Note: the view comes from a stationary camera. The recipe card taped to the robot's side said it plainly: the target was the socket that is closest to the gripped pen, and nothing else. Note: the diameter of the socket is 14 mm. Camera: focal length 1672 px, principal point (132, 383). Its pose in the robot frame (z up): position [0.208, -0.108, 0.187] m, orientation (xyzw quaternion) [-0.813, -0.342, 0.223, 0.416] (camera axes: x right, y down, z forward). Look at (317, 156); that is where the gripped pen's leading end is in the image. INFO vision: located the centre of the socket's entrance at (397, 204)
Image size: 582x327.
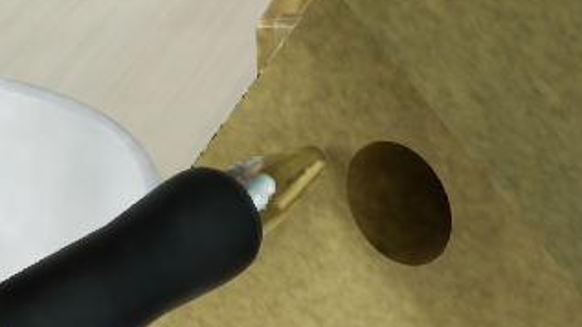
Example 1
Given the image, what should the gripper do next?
Tilt the gripped pen's rear end 3° toward the top of the picture and 3° toward the viewer, pivoting on its leading end. Shift the gripped pen 9 mm toward the bottom of the picture and 5 mm toward the viewer. Then guide it straight in.

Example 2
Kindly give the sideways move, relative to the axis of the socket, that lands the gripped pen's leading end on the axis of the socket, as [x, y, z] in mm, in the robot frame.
[9.2, 0.3, -3.5]

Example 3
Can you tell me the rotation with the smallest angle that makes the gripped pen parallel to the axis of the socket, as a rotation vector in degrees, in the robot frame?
[-4, 0, 1]

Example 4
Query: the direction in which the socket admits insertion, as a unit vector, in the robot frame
[-0.03, 1.00, 0.00]
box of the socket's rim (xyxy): [346, 140, 451, 265]
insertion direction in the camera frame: [0.72, -0.43, 0.54]
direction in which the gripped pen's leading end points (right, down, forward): [0.72, -0.48, 0.50]
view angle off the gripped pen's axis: 51°
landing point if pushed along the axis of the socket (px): (330, 149)
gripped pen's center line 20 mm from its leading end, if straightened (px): (185, 228)
